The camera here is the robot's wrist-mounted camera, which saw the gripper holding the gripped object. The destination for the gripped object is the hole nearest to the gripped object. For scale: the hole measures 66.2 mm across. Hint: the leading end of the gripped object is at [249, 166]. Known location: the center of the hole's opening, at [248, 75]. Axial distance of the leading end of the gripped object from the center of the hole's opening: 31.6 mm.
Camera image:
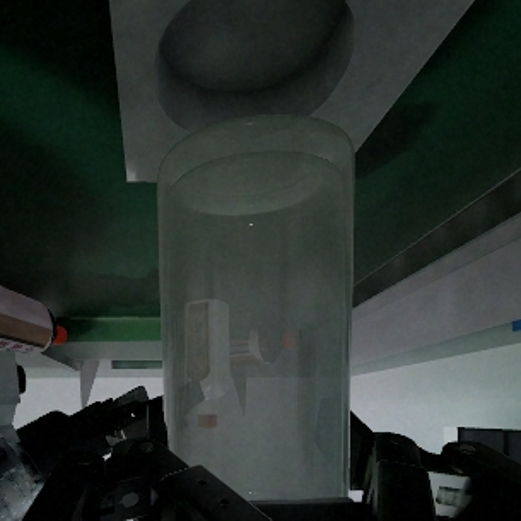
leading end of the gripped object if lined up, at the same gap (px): [249, 165]
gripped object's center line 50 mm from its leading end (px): [250, 311]
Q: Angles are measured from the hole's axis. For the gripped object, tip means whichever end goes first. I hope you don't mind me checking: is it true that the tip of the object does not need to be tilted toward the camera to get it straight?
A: Yes
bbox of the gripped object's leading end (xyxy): [159, 110, 350, 202]
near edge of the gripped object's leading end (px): [249, 110]
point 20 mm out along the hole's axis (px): [248, 132]
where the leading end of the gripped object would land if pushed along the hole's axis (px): [249, 76]
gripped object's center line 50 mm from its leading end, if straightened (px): [250, 308]
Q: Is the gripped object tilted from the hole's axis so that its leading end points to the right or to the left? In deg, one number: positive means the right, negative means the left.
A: 0
